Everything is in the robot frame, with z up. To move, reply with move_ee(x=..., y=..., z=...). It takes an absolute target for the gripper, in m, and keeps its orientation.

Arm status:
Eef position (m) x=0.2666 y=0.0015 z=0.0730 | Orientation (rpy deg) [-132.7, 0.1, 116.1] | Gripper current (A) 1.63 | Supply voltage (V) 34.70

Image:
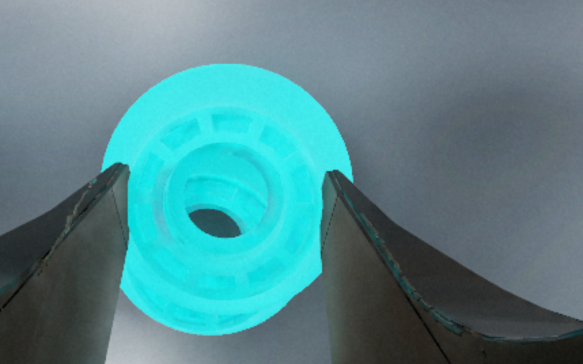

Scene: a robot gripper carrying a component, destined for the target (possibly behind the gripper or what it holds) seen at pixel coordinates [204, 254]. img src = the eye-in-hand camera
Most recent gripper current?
1.63 A
